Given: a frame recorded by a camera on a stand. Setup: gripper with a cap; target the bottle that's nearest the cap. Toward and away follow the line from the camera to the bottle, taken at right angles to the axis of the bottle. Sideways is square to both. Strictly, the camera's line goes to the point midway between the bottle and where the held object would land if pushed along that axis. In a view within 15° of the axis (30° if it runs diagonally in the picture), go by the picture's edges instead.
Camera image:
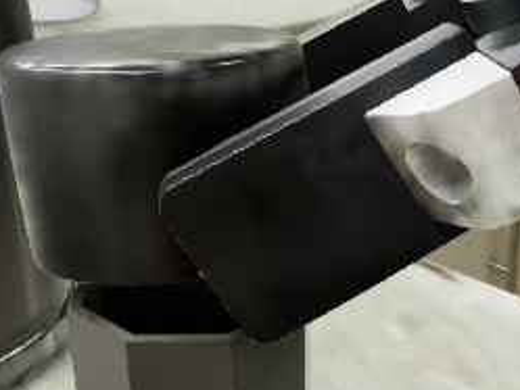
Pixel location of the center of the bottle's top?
(194, 285)
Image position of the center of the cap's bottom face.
(186, 238)
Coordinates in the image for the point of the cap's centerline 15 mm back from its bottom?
(168, 120)
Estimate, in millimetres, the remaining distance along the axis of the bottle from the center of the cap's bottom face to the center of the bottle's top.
4.9 mm
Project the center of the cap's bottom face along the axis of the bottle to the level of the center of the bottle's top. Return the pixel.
(189, 272)
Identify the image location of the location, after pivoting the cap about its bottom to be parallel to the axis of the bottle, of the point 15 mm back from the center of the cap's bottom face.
(179, 124)
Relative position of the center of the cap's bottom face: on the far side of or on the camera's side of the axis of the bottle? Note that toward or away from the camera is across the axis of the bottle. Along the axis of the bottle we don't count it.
Far side
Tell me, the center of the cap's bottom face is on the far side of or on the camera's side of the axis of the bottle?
Far side
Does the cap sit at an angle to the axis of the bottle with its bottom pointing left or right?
Right
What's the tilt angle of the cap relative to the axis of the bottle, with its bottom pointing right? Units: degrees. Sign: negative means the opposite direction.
+4
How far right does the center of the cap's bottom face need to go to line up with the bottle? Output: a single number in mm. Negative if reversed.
+0.6
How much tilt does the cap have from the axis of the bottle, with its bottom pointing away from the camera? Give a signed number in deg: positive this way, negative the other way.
-7
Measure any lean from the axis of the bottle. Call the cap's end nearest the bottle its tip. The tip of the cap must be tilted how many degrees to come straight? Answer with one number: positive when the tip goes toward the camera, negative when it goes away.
-7°
